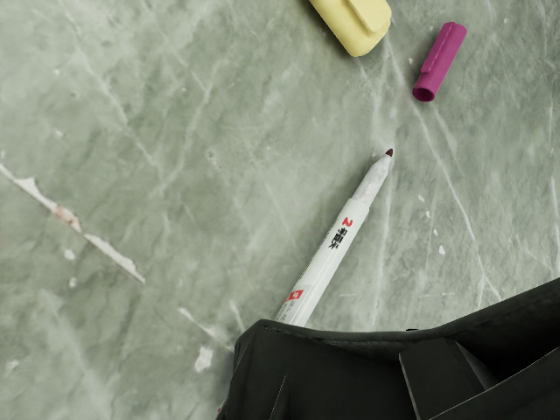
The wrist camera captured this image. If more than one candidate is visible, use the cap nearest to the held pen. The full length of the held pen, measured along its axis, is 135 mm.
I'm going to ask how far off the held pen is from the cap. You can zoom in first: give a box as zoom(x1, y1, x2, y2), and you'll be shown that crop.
zoom(350, 80, 530, 260)
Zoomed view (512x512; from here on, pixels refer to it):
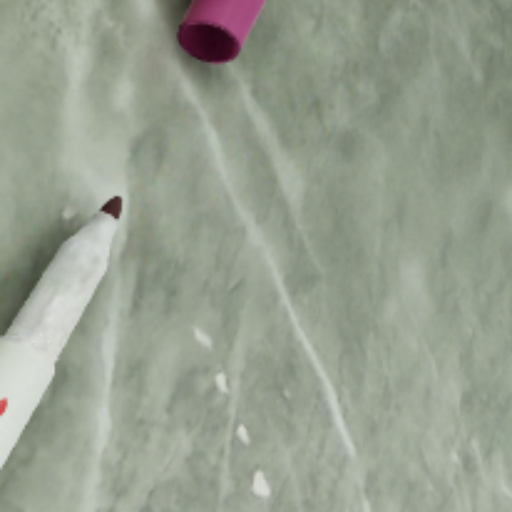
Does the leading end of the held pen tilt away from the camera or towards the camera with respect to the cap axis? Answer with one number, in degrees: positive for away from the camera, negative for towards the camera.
13
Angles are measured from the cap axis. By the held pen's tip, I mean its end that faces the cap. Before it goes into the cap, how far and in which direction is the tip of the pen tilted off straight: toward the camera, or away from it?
13° away from the camera
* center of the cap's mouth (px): (207, 42)
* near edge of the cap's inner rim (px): (216, 26)
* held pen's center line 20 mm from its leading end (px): (66, 285)
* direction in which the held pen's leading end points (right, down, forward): [0.52, -0.75, 0.41]
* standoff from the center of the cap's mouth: 33 mm
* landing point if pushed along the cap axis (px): (198, 38)
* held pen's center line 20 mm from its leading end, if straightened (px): (67, 301)
